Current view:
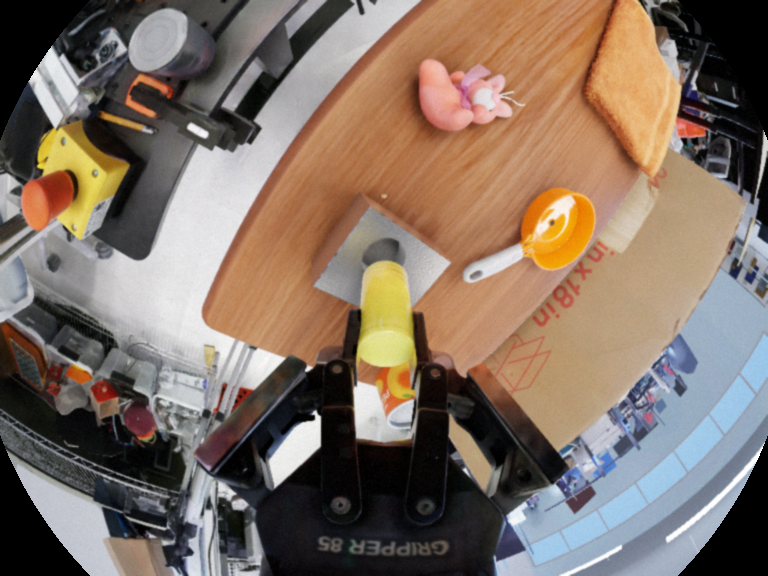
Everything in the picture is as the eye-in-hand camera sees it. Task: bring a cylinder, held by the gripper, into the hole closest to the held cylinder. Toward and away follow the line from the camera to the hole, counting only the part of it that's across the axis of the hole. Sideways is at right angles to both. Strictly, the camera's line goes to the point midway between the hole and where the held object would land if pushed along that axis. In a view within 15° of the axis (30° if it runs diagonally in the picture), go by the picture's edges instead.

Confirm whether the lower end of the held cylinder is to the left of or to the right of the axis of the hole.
left
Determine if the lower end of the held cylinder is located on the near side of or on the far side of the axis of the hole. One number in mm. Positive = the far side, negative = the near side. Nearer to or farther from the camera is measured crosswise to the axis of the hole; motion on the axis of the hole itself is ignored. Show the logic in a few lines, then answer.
Leading end at (385, 278), hole at (384, 258)
Gap along the axis ≈ 16.8 mm
Pushed straight in, it lands at (378, 266)
Its miss has a component of 4.2 px to the far side
Scale that way ≈ 1.2 px/mm
Offset = 4.2 / 1.2 = 3.5 mm
Answer: 3.5
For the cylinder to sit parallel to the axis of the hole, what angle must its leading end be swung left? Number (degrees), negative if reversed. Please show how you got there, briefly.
Leading end at (385, 278)
50 mm back along its center line: (385, 336)
If it were straight, that would be at (410, 329)
The difference has a component of 24.6 px left
At about 1.91 px/mm, that's 24.6 / 1.91 = 12.9 mm
Its back end leans asin(12.9 / 50) = 15° that way, so its leading end points right
Answer: 15
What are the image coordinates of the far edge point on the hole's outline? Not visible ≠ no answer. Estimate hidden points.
(392, 275)
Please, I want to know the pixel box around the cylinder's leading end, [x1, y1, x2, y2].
[362, 260, 407, 295]
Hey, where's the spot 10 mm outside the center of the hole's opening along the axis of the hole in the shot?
(388, 265)
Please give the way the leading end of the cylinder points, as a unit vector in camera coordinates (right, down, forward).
[0.00, -0.62, 0.78]
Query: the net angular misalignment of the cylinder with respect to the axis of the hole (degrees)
15°
